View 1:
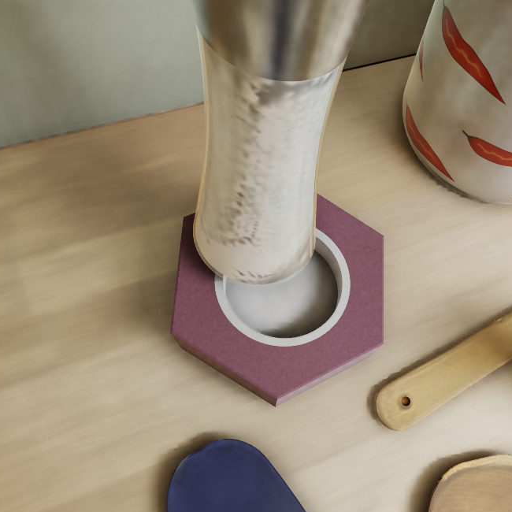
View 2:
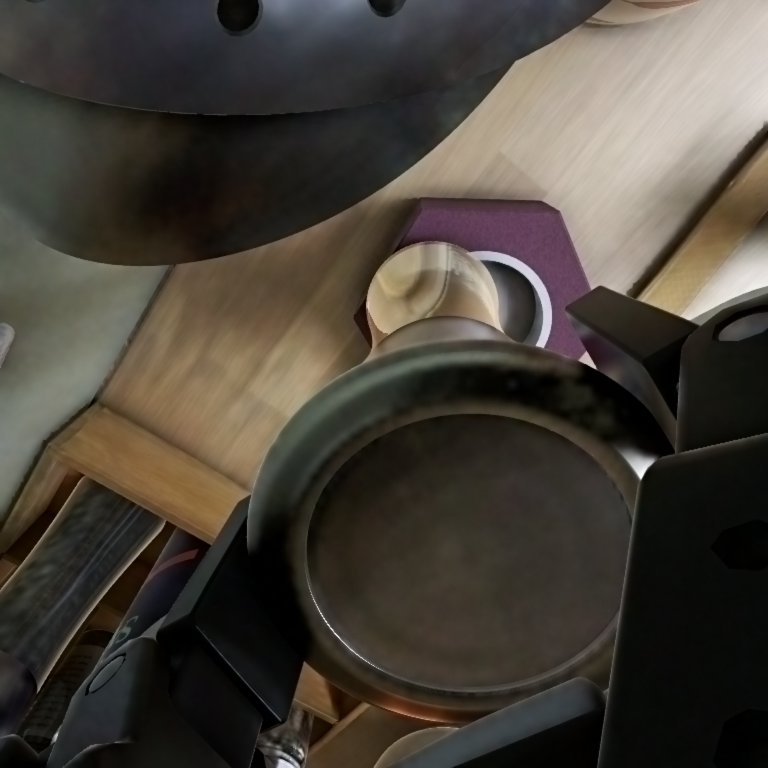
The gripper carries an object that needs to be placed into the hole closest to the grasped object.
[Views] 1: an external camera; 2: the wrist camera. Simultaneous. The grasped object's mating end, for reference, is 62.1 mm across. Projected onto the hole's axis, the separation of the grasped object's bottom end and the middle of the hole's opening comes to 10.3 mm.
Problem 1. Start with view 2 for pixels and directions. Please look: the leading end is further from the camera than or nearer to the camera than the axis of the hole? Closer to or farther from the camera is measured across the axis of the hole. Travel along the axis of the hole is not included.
Nearer

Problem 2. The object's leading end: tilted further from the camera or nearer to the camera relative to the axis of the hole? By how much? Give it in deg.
6.3° further

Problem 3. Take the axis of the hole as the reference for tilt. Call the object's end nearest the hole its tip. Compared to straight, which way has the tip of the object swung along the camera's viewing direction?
Away from the camera

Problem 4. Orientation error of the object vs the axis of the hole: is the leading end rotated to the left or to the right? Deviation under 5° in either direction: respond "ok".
ok

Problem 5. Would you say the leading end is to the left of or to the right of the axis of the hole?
Left

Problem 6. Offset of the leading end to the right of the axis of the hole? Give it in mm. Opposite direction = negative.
-20.4

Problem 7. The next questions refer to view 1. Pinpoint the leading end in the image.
(255, 233)

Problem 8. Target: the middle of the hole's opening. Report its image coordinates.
(284, 280)

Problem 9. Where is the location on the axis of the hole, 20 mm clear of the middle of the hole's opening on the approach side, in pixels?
(285, 267)

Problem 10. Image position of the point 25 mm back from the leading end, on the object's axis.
(258, 207)

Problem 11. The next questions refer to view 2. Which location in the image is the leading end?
(431, 308)

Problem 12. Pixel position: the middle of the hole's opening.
(478, 323)

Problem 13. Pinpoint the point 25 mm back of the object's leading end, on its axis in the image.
(433, 319)

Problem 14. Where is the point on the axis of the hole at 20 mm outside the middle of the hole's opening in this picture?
(483, 337)

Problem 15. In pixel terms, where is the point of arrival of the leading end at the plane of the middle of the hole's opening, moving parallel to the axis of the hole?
(431, 302)

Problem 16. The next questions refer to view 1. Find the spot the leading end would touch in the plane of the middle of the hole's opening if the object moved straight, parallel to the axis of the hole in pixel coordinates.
(256, 241)

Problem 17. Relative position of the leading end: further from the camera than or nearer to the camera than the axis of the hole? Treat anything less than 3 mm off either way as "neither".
Further

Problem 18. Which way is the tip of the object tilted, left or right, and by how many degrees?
Left, 2.8 degrees

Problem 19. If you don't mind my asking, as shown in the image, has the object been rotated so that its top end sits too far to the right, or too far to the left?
Its top end sits 2.8° too far to the right.
